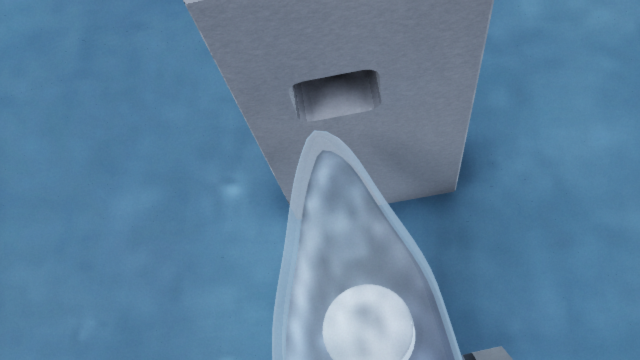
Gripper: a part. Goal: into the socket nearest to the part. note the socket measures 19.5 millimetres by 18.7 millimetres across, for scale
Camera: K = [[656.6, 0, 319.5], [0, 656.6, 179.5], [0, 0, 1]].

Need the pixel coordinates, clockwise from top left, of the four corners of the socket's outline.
[285, 84], [378, 66], [382, 108], [299, 123]
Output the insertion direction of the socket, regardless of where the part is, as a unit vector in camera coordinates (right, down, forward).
[-0.15, -0.92, 0.37]
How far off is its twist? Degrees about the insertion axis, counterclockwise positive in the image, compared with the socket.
+4
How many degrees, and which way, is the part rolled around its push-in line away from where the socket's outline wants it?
4° counterclockwise.
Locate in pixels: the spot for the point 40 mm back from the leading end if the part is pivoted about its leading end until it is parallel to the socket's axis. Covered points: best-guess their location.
[352, 324]
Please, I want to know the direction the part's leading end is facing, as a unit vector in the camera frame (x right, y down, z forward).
[-0.16, -0.86, 0.48]
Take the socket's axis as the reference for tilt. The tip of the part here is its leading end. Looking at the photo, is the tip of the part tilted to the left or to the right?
To the left.
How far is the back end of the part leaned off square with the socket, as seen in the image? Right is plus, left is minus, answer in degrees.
2°
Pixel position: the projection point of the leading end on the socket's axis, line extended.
[343, 132]
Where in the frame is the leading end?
[322, 141]
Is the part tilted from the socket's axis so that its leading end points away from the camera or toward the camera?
away
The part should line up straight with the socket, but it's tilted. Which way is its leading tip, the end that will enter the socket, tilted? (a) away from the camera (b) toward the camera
a
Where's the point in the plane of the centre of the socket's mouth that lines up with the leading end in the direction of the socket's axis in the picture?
[316, 106]
